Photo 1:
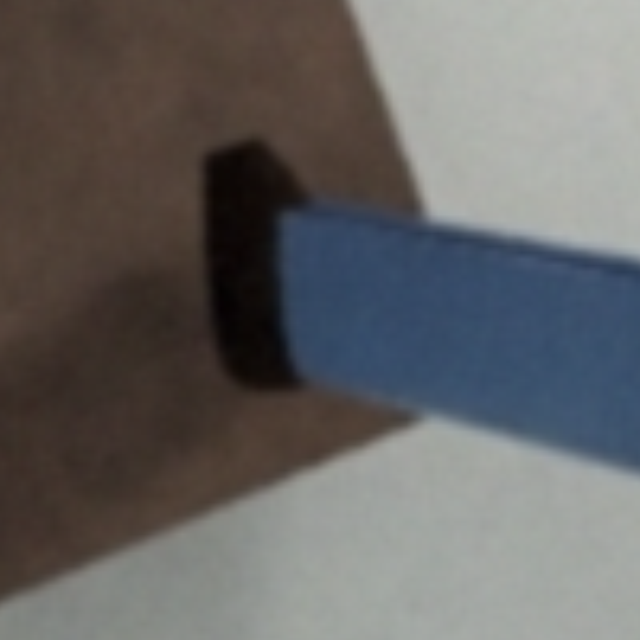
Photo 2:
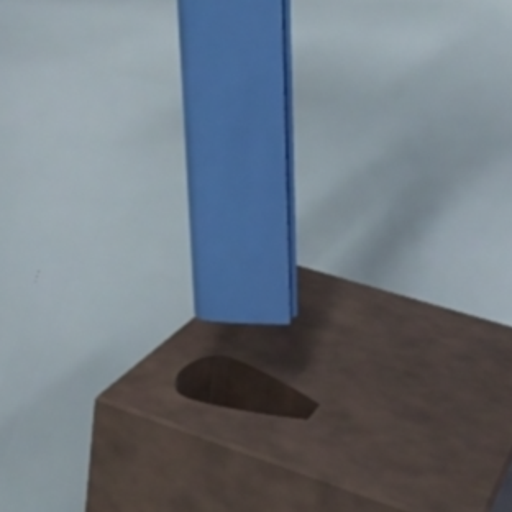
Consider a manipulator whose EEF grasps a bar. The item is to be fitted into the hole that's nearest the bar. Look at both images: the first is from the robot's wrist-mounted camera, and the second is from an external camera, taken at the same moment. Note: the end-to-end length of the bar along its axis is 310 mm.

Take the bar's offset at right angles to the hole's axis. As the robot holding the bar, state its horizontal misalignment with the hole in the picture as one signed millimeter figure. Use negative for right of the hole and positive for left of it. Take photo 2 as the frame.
+1.5 mm

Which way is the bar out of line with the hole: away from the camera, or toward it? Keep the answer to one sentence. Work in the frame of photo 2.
It is out of line away from the camera.

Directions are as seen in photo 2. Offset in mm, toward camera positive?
-1.6 mm

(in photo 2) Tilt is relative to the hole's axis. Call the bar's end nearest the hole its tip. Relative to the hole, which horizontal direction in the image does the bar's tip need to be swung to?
Left
